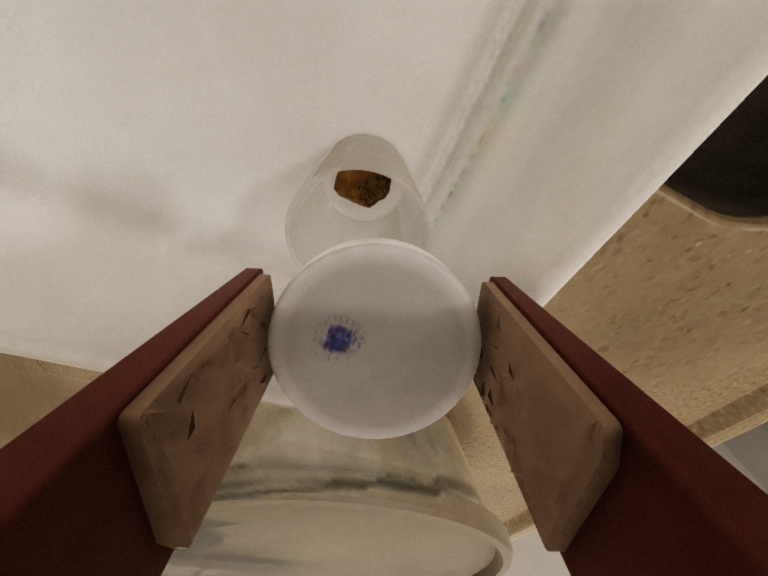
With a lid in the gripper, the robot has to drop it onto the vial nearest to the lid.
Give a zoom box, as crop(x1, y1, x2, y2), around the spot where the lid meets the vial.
crop(170, 110, 550, 490)
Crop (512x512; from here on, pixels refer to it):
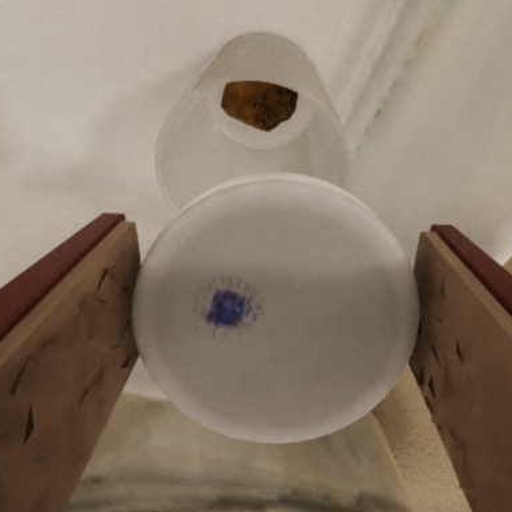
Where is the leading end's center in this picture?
(277, 301)
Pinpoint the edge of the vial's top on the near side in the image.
(256, 73)
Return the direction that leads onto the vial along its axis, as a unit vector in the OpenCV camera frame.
[-0.02, -0.59, 0.80]
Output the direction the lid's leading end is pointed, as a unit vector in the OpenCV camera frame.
[-0.03, -0.27, 0.96]
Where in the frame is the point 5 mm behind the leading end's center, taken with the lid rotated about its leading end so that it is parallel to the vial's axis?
(277, 323)
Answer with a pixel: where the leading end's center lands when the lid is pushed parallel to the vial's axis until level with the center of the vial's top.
(277, 220)
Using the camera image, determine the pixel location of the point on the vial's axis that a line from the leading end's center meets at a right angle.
(245, 251)
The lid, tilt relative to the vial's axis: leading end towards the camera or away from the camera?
Away
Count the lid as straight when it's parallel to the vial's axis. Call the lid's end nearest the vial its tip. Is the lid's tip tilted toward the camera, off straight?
No.
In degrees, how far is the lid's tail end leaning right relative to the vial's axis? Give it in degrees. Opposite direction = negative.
-1
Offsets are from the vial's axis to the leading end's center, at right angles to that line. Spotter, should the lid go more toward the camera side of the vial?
Yes
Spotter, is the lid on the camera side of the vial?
No
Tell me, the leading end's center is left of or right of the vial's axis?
Right
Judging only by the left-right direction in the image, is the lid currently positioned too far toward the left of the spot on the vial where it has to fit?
No
